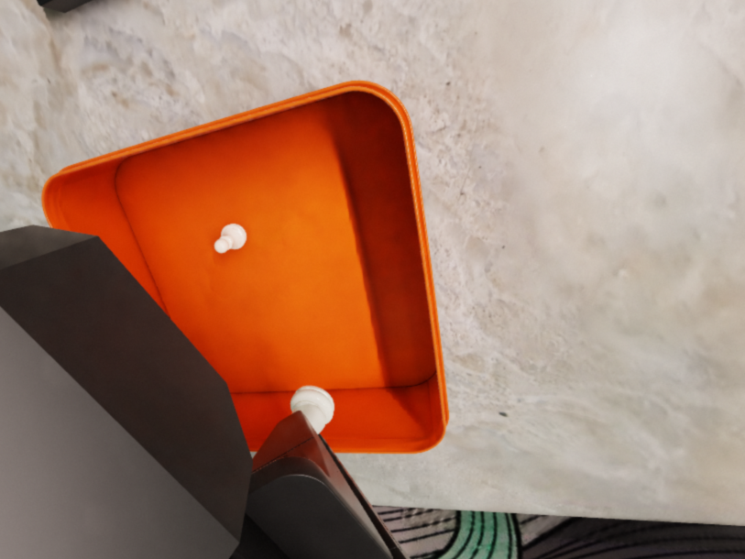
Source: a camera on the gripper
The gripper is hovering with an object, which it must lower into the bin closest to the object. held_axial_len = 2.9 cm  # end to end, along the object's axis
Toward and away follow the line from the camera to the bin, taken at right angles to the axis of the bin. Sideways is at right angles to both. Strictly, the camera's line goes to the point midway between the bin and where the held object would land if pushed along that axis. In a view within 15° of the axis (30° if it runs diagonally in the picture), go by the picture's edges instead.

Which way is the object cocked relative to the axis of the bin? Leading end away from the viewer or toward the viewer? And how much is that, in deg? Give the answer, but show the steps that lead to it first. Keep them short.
Leading end at [314, 400]
10 mm back along its center line: [307, 419]
If it were straight, that would be at [309, 418]
The difference has a component of 1.6 px away from the viewer
At about 1.84 px/mm, that's 1.6 / 1.84 = 0.9 mm
Its rear end leans asin(0.9 / 10) = 5° that way, so its leading end points toward the viewer
Final answer: 5 degrees toward

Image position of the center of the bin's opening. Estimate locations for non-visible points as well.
[244, 322]

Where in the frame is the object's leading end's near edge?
[322, 387]

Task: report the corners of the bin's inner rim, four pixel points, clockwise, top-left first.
[28, 183], [397, 74], [448, 453], [165, 449]

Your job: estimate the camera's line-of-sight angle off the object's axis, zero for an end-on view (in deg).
49

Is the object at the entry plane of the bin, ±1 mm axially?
no

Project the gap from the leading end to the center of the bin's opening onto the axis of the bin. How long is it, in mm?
32.9 mm

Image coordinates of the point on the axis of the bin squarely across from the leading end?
[215, 361]
